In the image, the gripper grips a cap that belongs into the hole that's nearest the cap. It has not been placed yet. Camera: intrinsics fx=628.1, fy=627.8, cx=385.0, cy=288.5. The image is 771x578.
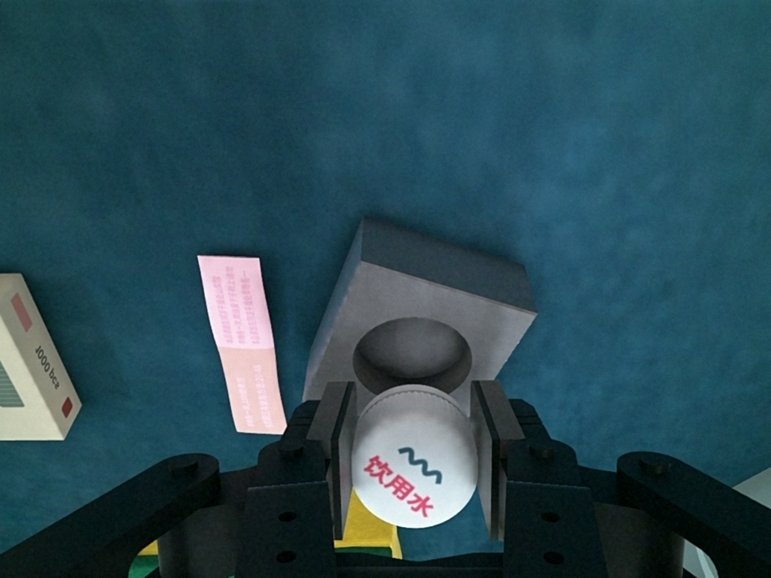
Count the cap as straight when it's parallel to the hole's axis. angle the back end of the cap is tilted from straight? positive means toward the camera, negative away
+25.7°
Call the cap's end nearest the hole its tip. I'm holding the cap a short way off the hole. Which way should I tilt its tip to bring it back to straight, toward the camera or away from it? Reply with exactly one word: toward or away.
toward
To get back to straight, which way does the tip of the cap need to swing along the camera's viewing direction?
Toward the camera
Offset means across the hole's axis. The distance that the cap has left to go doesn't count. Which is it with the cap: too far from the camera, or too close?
Too far from the camera, 10.3 mm.
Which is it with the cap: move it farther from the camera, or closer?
Move it closer to the camera, 10.3 mm.
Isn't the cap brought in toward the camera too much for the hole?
No
